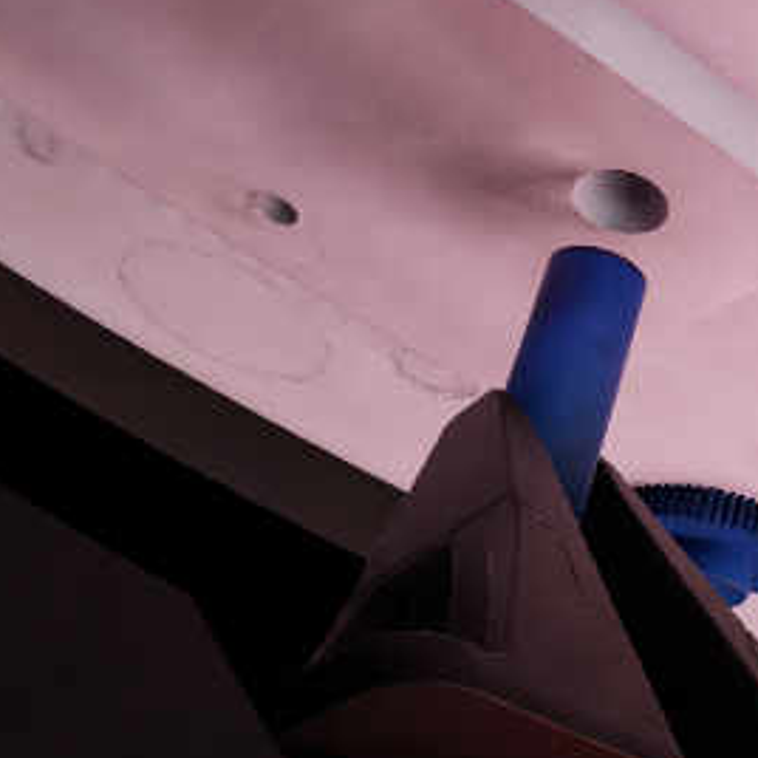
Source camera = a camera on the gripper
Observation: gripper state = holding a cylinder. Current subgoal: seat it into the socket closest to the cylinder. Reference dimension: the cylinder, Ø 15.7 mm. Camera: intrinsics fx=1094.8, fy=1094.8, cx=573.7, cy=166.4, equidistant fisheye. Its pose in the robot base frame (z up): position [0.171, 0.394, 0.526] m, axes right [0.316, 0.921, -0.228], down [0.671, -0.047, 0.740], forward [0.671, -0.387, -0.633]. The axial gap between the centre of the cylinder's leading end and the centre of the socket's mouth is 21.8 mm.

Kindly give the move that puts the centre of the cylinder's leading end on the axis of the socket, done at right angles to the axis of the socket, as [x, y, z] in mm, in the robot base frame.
[8.9, -3.9, 0.0]
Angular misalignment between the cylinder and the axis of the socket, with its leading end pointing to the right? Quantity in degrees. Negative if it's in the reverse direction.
2
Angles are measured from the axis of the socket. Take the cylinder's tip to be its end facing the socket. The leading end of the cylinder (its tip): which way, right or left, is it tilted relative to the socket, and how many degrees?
Right, 2°
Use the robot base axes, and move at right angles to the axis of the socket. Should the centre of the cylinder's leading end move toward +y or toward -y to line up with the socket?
-y
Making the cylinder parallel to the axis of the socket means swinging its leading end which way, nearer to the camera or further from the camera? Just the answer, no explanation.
further
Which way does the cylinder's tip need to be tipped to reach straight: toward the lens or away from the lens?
Away from the lens, by 4°.
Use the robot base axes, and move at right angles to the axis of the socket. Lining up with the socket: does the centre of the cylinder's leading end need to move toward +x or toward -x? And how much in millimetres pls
+x, 9 mm
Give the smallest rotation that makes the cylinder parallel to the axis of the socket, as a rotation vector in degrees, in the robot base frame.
[-3, -3, 0]
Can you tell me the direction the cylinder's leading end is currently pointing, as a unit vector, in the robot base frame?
[-0.05, 0.06, -1.00]
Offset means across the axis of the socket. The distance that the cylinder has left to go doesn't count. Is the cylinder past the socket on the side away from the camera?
No
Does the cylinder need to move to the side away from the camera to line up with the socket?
Yes
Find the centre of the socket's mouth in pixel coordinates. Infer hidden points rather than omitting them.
[620, 202]
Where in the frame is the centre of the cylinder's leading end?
[598, 272]
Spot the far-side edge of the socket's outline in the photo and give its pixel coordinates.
[612, 231]
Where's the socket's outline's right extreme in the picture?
[667, 215]
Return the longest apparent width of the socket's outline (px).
97 px
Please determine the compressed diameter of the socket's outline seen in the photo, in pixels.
60 px
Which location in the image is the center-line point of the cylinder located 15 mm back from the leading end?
[572, 357]
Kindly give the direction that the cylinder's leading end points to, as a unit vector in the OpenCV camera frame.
[0.27, -0.77, 0.58]
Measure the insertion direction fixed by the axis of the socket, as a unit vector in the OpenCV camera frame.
[0.23, -0.74, 0.63]
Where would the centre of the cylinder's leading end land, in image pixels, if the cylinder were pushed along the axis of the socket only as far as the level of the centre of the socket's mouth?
[626, 167]
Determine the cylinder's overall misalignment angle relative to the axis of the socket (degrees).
4°
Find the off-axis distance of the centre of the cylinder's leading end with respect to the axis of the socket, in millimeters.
10 mm
